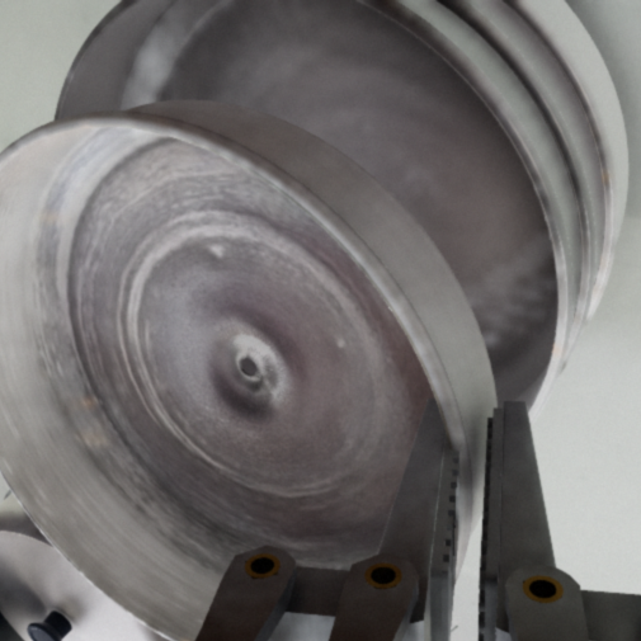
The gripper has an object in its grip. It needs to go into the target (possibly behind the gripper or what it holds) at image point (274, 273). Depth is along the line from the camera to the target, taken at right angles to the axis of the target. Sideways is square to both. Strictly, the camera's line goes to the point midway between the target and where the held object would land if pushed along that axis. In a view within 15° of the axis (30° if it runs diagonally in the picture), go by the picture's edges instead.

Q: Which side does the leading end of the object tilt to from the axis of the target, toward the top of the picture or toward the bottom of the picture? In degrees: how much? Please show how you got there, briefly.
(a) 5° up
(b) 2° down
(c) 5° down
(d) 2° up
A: Leading end at (251, 364)
30 mm back along its center line: (190, 414)
If it were straight, that would be at (193, 425)
The difference has a component of 9.8 px toward the top of the picture
At about 3.86 px/mm, that's 9.8 / 3.86 = 2.5 mm
Its back end leans asin(2.5 / 30) = 5° that way, so its leading end points toward the bottom of the picture
So: c
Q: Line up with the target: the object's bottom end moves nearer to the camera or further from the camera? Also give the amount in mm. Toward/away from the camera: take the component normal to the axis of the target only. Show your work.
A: Leading end at (251, 364), target at (274, 273)
Gap along the axis ≈ 10.5 mm
Pushed straight in, it lands at (270, 345)
Its miss has a component of 53.5 px further from the camera
Scale that way ≈ 2.59 px/mm
Offset = 53.5 / 2.59 = 20.7 mm
So: 20.7 mm nearer
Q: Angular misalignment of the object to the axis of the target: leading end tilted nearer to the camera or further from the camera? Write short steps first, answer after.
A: Leading end at (251, 364)
30 mm back along its center line: (190, 414)
If it were straight, that would be at (193, 425)
The difference has a component of 5.0 px nearer to the camera
At about 2.37 px/mm, that's 5.0 / 2.37 = 2.1 mm
Its back end leans asin(2.1 / 30) = 4° that way, so its leading end points further from the camera
So: further
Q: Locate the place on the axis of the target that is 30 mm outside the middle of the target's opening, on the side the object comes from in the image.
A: (215, 329)
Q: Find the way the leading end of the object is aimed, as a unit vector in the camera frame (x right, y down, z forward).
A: [0.54, -0.46, 0.70]
